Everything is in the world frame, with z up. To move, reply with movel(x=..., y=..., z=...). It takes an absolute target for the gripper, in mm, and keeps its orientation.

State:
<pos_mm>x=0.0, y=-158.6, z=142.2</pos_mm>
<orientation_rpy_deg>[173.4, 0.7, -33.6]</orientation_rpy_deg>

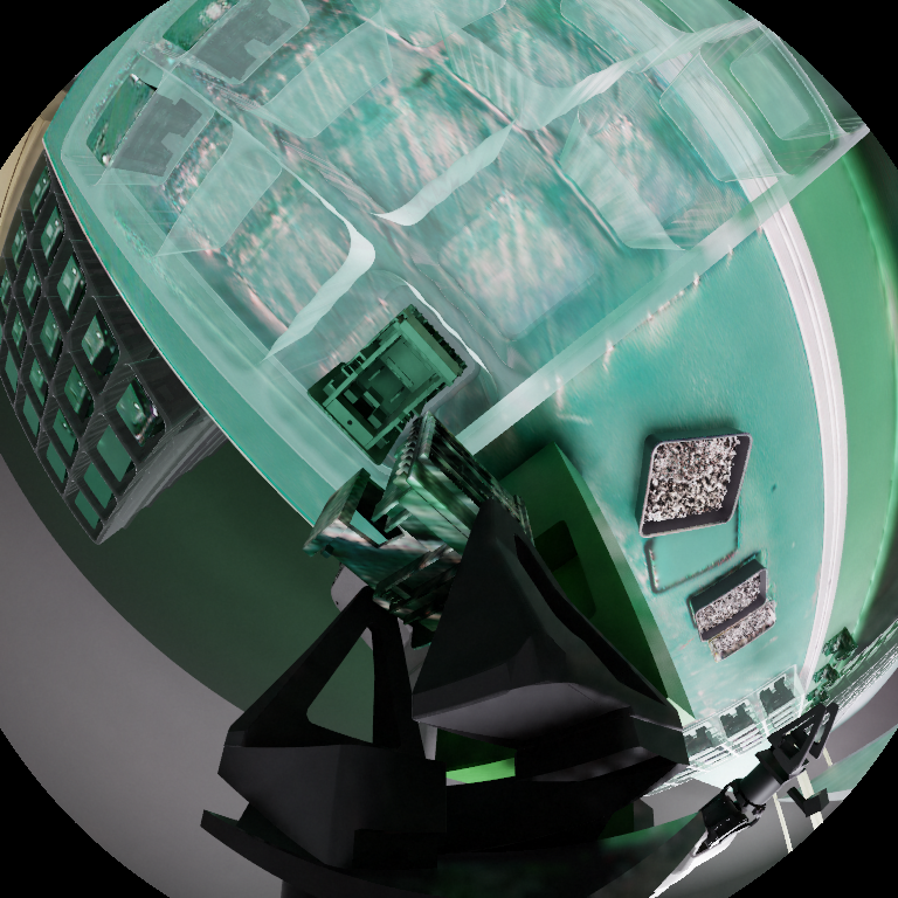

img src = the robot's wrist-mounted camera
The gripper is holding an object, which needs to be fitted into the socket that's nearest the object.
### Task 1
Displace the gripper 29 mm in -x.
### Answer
movel(x=-29.0, y=-158.6, z=142.2)

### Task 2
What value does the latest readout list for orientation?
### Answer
[173.4, 0.7, -33.6]
